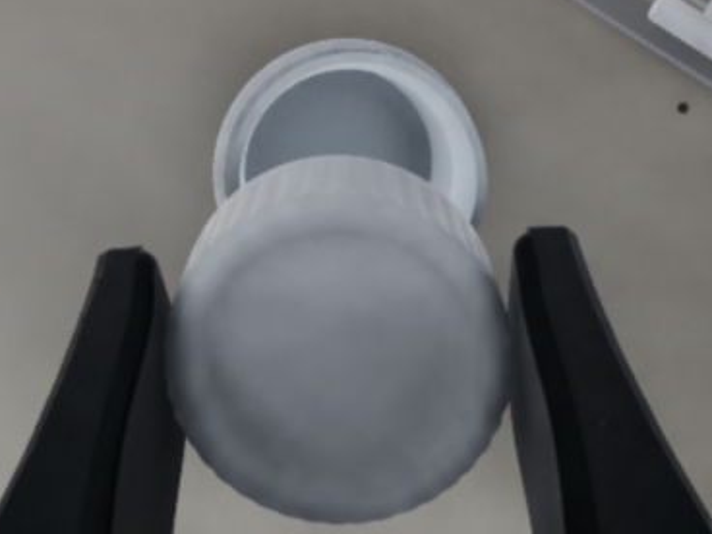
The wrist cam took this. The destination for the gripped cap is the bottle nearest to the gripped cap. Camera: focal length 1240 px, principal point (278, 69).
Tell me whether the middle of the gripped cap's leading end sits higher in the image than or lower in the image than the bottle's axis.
lower

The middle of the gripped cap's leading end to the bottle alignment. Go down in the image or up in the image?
up

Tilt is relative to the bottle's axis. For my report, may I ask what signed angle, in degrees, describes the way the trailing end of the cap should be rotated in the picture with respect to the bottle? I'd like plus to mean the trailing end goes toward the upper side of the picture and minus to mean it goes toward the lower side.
+12°

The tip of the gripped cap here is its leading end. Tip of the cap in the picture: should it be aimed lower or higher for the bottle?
lower

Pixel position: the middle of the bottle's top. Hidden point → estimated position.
(358, 180)

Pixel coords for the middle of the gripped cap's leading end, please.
(338, 303)

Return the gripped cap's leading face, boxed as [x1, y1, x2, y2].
[185, 153, 494, 447]

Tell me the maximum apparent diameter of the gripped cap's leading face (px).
311

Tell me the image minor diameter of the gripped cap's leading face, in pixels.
294

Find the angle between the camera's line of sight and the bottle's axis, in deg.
5

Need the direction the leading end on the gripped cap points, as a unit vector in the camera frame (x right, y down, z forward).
[0.06, -0.17, 0.98]

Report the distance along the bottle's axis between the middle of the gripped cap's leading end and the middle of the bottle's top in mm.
Unclear from nearly end-on: roughly 0 to 15 mm. A look from the side would settle it.

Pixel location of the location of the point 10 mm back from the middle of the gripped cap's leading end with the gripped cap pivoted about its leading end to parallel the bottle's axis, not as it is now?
(343, 317)

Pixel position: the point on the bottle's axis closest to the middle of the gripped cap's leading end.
(361, 182)

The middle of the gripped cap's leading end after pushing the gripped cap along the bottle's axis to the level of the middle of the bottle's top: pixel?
(336, 298)
